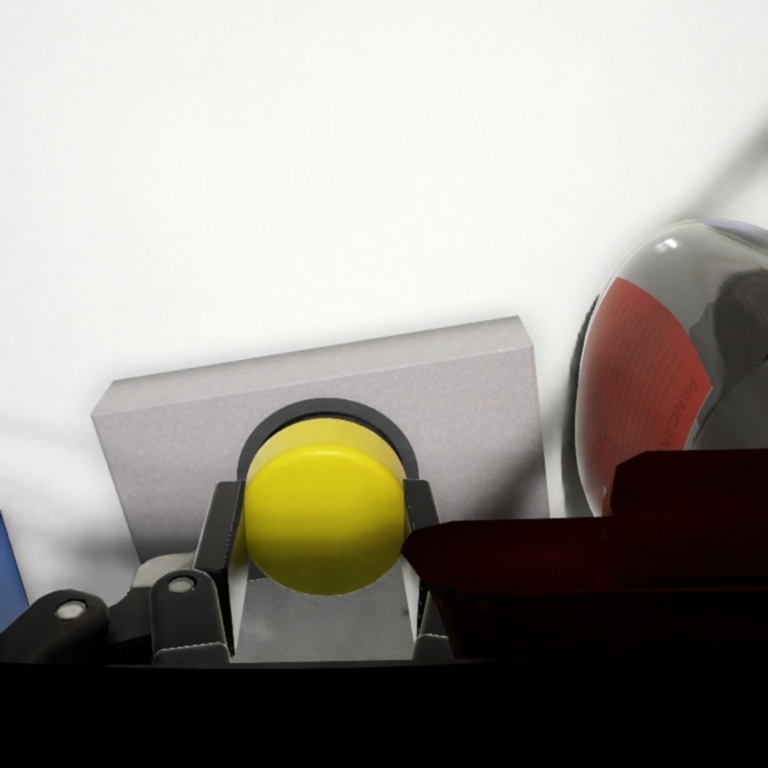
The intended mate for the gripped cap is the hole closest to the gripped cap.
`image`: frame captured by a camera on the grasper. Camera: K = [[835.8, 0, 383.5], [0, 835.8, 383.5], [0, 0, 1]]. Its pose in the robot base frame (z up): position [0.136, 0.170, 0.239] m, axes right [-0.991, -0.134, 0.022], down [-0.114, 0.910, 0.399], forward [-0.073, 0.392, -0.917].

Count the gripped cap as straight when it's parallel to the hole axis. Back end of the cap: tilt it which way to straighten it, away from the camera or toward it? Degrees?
Away from the camera, 4°

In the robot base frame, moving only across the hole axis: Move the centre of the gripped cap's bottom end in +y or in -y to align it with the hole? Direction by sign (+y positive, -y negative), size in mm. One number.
14.1

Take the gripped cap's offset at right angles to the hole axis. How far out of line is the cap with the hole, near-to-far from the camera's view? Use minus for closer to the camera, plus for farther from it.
-14.1 mm

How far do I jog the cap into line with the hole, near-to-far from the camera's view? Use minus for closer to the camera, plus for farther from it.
+14.1 mm

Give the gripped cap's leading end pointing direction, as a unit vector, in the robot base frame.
[-0.02, 0.06, -1.00]

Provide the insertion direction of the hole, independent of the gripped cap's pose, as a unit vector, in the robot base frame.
[0.00, 0.00, -1.00]

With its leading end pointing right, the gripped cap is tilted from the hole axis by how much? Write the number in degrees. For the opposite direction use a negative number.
1

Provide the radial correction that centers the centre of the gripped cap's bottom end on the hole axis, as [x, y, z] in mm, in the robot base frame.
[-0.6, 14.1, 0.0]
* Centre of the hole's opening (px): (328, 480)
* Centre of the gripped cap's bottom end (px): (326, 492)
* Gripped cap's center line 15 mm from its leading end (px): (323, 523)
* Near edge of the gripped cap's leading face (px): (332, 417)
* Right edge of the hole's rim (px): (404, 485)
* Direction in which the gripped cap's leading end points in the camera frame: [-0.01, -0.34, 0.94]
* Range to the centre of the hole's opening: 24.1 cm
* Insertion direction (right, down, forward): [-0.02, -0.40, 0.92]
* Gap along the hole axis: 30.4 mm
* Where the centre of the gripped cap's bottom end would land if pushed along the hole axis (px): (331, 436)
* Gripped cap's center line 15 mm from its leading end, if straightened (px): (324, 526)
